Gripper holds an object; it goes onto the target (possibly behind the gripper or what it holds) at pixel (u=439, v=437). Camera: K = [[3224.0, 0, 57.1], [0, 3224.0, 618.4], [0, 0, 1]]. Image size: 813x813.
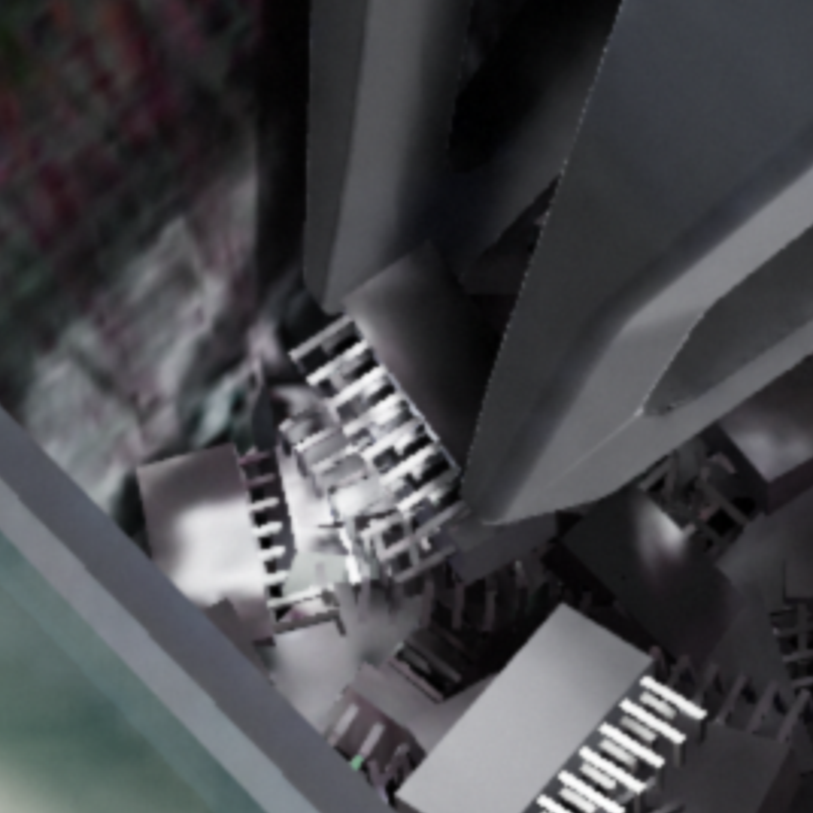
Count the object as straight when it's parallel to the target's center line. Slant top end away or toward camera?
away

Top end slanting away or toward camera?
toward

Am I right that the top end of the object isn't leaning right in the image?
Yes
